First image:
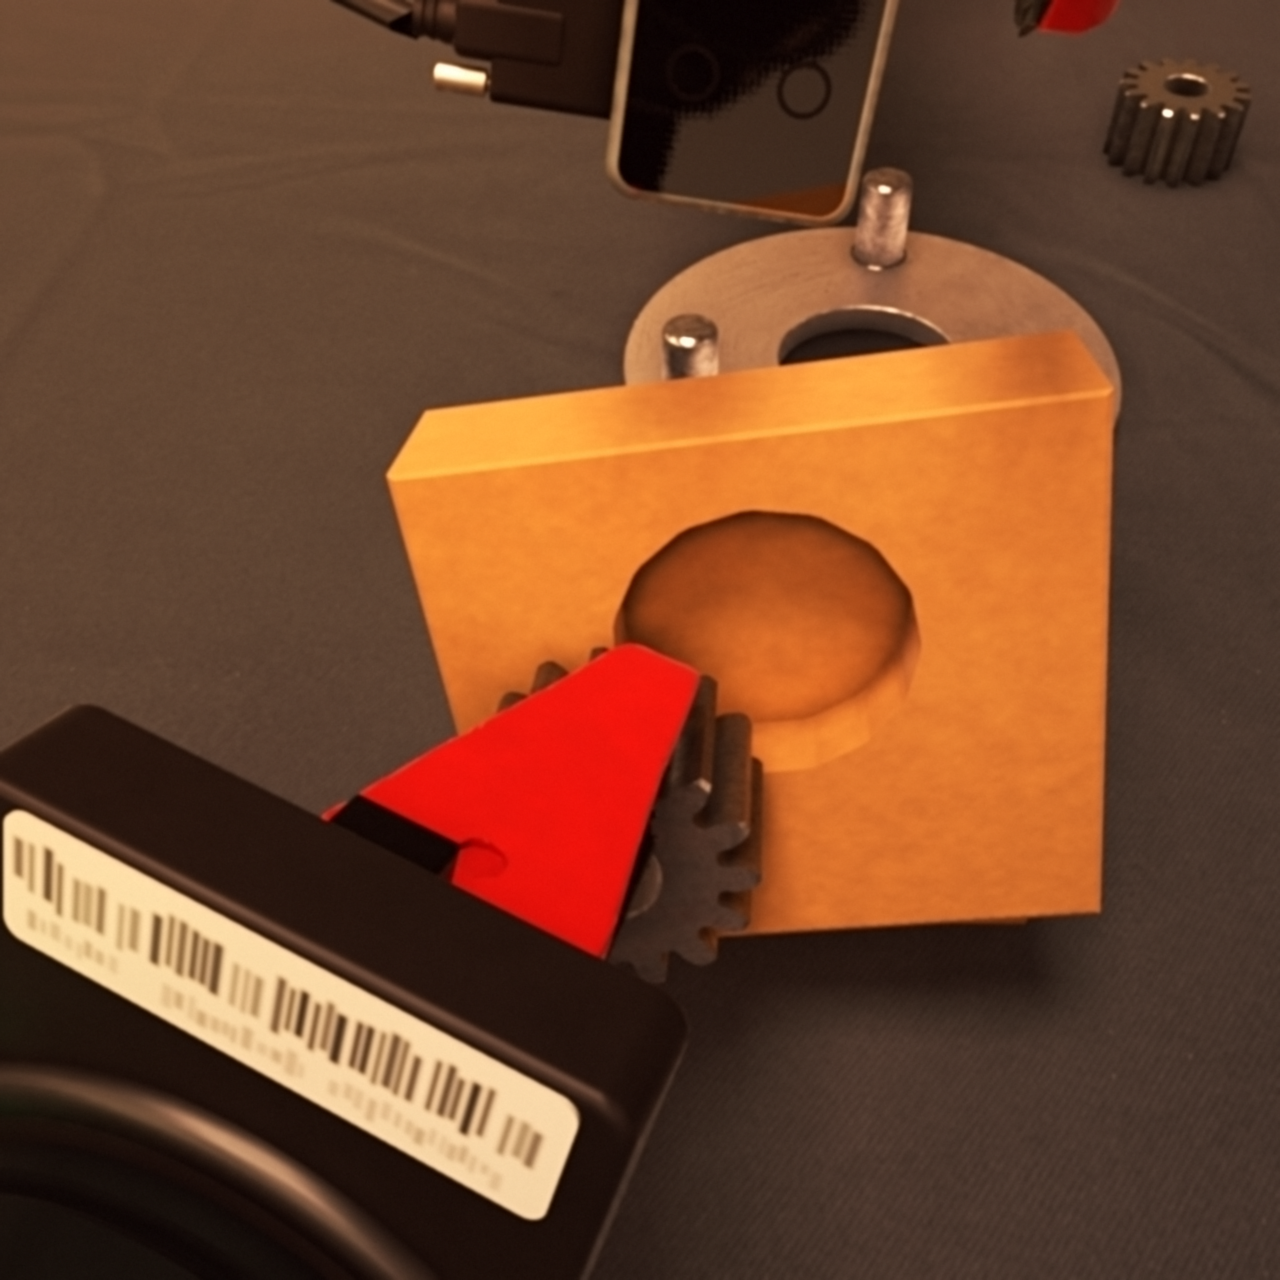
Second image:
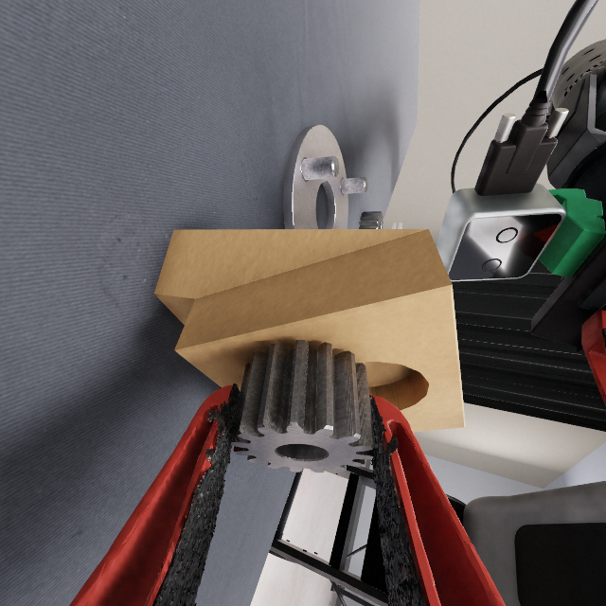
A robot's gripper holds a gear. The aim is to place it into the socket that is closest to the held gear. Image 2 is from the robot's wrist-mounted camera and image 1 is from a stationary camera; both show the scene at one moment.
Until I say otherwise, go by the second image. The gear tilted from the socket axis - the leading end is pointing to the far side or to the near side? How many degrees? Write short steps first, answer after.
If it were straight, the gear would be seen about 61° from end-on
It's seen about 60° from end-on
Its rear end leans 61 - 60 = 1° to the near side, so its leading end points to the far side
=> Far side, 1 degree
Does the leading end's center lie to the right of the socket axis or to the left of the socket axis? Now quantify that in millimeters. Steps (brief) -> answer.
Leading end at (306, 374), socket at (368, 392)
Gap along the axis ≈ 2.1 mm
Pushed straight in, it lands at (306, 369)
Its miss has a component of 61.5 px left
Scale that way ≈ 2.72 px/mm
Offset = 61.5 / 2.72 = 22.6 mm
=> Left, 22.6 mm
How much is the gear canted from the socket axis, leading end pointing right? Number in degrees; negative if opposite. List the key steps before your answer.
Leading end at (306, 374)
20 mm back along its center line: (302, 433)
If it were straight, that would be at (303, 433)
The difference has a component of 0.4 px left
At about 3.29 px/mm, that's 0.4 / 3.29 = 0.1 mm
Its rear end leans asin(0.1 / 20) = 0° that way
=> 0
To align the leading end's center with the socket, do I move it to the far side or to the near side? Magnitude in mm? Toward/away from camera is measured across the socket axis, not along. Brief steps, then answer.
The second image: leading end at (306, 374), socket at (368, 392)
The first image: leading end at (623, 763), socket at (765, 649)
Let g be the gap along the axis, d the offset away from the second image's camera, and s the offset to the right in the second image
s ≈ -22.6 mm
In the second image it looks -6.8 mm out along the axis: 0.9 g + 0.44 d + 0.05 s = -6.8
In the first image it looks -21.5 mm across the axis (right is positive): 0.98 d + 0.2 s = -21.5
Solving: g = 2.2 mm, d = -17.3 mm
=> Far side, 17.3 mm
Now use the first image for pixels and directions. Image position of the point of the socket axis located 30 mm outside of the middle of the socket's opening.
(766, 775)
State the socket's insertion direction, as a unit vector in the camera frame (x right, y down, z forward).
[0.08, -0.51, 0.86]
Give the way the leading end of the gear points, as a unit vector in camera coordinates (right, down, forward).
[0.09, -0.51, 0.85]
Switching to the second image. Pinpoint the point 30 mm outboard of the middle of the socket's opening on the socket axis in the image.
(378, 480)
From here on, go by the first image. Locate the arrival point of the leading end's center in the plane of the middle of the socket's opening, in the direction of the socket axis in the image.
(624, 755)
